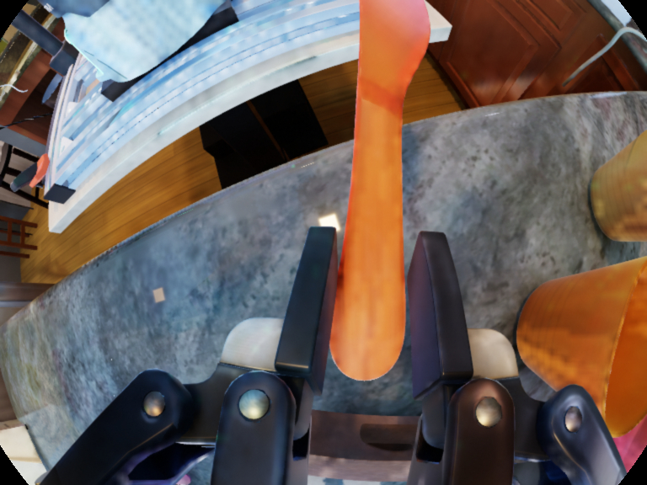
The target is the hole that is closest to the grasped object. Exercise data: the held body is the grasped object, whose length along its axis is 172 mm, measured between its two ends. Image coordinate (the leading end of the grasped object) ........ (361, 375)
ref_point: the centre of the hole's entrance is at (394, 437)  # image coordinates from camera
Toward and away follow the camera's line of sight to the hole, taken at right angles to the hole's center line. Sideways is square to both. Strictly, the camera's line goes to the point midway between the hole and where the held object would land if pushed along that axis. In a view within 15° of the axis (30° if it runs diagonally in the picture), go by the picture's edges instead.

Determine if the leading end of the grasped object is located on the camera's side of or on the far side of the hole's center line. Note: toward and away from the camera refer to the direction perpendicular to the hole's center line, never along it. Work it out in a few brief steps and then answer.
Leading end at (361, 375), hole at (394, 437)
Gap along the axis ≈ 34.8 mm
Pushed straight in, it lands at (352, 417)
Its miss has a component of 7.3 px away from the camera
Scale that way ≈ 1.97 px/mm
Offset = 7.3 / 1.97 = 3.7 mm
=> far side

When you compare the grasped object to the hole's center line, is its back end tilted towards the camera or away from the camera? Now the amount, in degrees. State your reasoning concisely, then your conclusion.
If it were straight, the grasped object would be seen about 36° from end-on
It's seen about 50° from end-on
Its back end leans 50 - 36 = 14° away from the camera, so its leading end points towards the camera
=> 14° away
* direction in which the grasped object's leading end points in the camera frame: [-0.04, 0.98, 0.21]
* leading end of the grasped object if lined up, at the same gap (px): (415, 398)
